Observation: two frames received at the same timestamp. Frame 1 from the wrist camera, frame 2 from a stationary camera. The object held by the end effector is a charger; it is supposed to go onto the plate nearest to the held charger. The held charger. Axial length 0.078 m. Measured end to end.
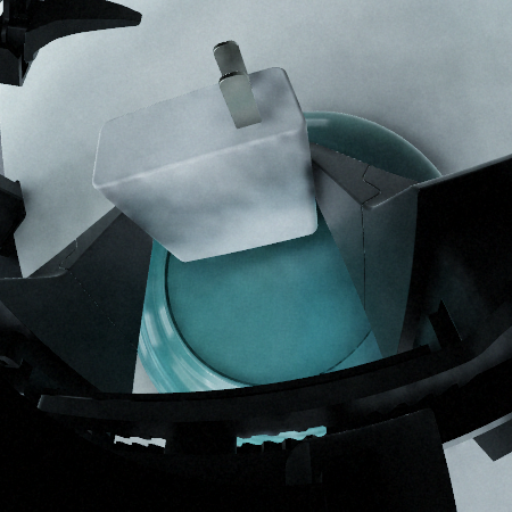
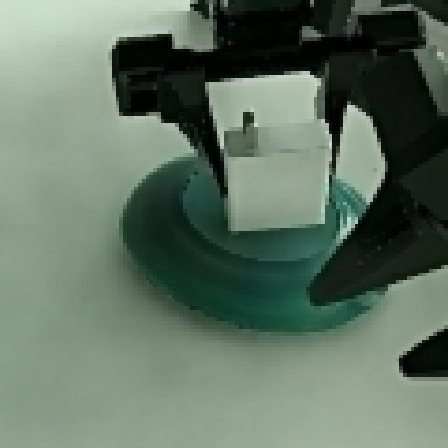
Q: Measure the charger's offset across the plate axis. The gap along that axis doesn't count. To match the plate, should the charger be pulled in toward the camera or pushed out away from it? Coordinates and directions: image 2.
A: Pushed out
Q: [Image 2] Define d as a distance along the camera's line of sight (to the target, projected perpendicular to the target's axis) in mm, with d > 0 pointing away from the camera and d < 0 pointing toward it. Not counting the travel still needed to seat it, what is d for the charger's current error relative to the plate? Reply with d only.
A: -14.7
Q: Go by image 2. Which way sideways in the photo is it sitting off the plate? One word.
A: right
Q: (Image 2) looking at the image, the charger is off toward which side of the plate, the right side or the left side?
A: the right side
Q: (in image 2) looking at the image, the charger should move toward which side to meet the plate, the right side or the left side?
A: the left side
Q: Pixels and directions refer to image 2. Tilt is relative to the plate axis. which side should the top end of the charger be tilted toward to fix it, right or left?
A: right
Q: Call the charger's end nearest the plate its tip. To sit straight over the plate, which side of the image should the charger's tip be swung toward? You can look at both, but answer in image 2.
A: Left
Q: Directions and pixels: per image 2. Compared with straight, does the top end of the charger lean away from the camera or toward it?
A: toward
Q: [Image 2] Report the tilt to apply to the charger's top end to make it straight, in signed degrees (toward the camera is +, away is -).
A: -7°
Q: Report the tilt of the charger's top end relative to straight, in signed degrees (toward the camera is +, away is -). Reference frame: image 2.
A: +7°
